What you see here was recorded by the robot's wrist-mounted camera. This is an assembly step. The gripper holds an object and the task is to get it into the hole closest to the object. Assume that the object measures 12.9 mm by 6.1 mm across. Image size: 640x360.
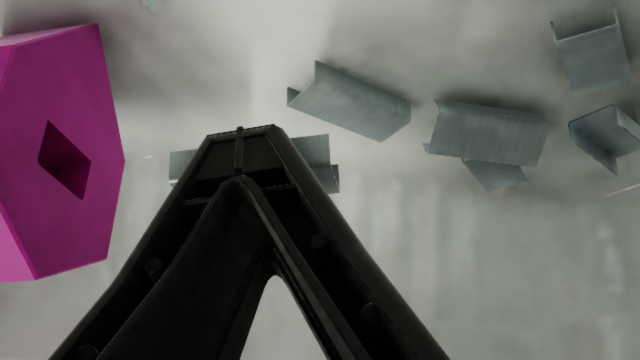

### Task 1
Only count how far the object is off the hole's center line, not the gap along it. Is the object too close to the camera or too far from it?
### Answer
Too close
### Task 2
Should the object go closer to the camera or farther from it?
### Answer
Farther
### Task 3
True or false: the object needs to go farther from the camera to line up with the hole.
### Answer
True
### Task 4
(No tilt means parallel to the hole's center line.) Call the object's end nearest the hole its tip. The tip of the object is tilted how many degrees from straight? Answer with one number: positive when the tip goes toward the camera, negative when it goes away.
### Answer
+4.9°
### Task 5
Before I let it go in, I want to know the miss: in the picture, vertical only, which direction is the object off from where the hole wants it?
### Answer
Down
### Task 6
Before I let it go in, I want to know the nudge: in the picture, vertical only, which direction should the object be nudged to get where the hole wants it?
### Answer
Up
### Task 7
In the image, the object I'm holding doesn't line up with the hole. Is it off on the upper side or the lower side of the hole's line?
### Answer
lower
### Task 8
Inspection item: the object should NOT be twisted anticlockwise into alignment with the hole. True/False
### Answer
True
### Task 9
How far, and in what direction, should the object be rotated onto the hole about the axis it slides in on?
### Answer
4.6 degrees clockwise
